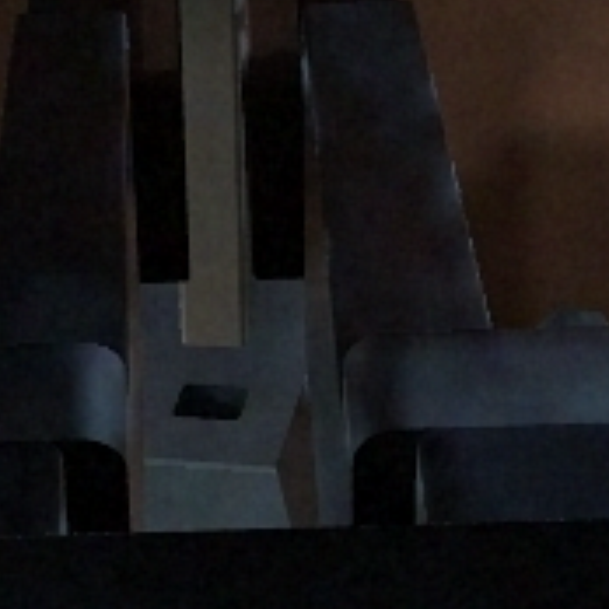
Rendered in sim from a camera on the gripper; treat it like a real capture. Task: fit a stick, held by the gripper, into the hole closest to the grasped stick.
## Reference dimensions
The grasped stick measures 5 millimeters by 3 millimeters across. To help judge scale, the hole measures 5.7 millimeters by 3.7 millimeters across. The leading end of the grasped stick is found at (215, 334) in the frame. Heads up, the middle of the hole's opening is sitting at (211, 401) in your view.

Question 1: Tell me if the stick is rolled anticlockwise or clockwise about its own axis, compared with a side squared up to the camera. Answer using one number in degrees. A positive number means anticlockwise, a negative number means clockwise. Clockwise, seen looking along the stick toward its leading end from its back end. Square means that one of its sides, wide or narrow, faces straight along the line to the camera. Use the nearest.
-7

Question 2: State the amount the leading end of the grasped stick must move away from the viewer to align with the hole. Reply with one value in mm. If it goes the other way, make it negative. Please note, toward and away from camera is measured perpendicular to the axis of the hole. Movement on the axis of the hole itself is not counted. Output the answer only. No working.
2.4

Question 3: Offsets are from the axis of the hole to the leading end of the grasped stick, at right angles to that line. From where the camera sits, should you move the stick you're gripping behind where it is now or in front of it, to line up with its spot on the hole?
Behind
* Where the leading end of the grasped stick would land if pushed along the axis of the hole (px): (236, 417)
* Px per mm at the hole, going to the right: 12.5
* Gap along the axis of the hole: 9.0 mm

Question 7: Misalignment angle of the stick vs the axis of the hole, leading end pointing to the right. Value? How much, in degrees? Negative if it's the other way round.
-10

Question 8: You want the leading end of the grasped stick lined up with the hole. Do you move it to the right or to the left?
Left

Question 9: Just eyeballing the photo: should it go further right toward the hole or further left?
It should go further left.
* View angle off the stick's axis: 53°
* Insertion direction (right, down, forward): [0.21, 0.82, 0.53]

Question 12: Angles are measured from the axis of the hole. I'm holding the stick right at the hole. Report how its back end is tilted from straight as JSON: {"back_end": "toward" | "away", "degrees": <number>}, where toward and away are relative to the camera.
{"back_end": "away", "degrees": 4}

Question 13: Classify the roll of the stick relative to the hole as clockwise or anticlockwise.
Anticlockwise

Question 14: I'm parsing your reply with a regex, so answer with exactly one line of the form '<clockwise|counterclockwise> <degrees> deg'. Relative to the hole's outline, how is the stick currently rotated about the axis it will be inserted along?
counterclockwise 10 deg
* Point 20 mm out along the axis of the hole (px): (161, 212)
